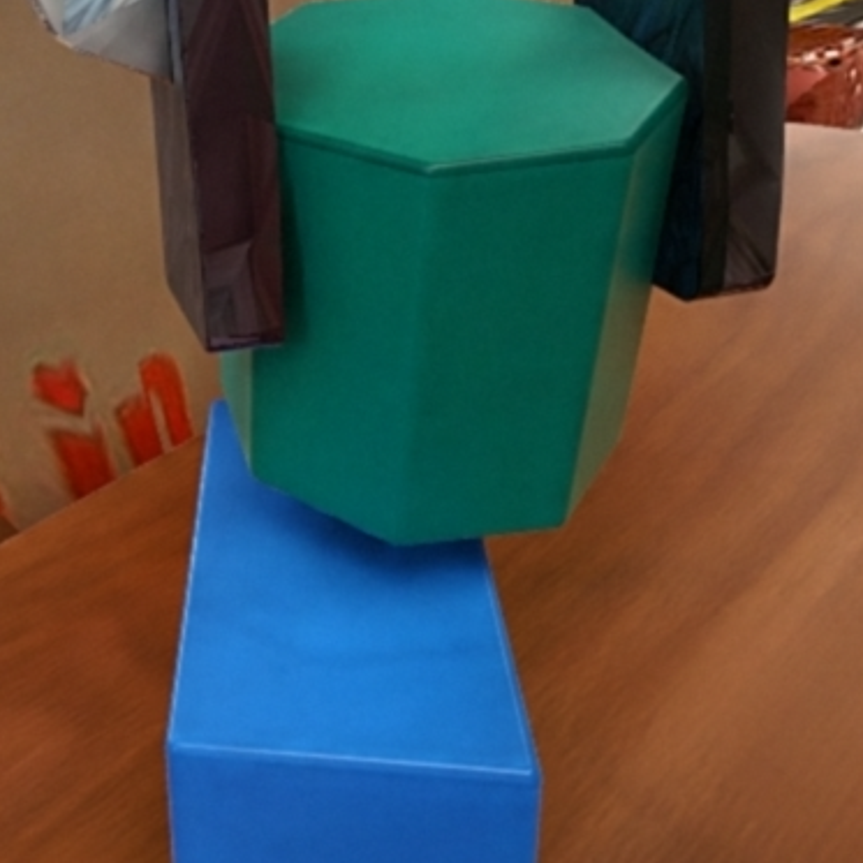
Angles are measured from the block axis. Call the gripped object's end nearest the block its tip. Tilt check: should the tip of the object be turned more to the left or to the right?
right
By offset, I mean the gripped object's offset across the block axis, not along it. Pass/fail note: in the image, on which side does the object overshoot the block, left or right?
Right
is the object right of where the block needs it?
yes
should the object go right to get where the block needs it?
no
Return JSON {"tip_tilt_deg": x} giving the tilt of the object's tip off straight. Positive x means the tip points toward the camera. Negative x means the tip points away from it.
{"tip_tilt_deg": -11}
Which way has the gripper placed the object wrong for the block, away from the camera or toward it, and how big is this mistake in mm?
Away from the camera, 11.3 mm.
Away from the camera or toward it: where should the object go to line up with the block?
Toward it
